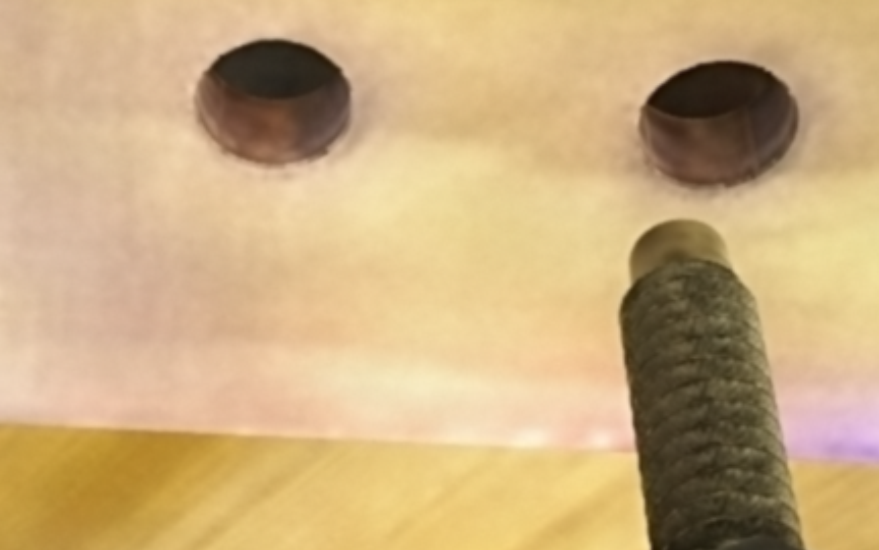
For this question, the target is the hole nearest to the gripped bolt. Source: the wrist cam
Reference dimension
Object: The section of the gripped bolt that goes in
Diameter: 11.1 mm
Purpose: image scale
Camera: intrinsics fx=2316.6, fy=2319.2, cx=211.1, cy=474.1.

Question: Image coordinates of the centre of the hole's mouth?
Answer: [716, 126]
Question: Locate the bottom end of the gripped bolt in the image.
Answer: [677, 252]
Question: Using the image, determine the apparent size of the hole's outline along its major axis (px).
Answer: 158
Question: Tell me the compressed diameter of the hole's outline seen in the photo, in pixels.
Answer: 121
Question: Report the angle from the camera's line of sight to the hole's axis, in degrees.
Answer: 38
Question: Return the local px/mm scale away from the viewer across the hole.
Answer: 8.6
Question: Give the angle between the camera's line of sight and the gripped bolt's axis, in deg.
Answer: 42
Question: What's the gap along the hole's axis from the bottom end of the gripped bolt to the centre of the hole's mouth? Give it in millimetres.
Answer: 19.5 mm
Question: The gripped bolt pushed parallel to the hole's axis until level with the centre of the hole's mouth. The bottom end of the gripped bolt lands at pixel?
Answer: [656, 114]
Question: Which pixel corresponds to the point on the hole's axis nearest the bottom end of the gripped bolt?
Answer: [741, 264]
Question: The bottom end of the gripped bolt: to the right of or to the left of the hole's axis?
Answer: left
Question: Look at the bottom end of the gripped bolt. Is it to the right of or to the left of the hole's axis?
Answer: left
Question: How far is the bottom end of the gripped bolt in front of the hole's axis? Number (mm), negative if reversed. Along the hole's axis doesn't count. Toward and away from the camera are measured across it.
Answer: 2.7
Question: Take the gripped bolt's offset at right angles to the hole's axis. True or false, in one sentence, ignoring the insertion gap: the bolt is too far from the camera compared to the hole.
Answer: False, it is not too far from the camera.
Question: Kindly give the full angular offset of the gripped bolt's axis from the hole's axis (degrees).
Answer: 1
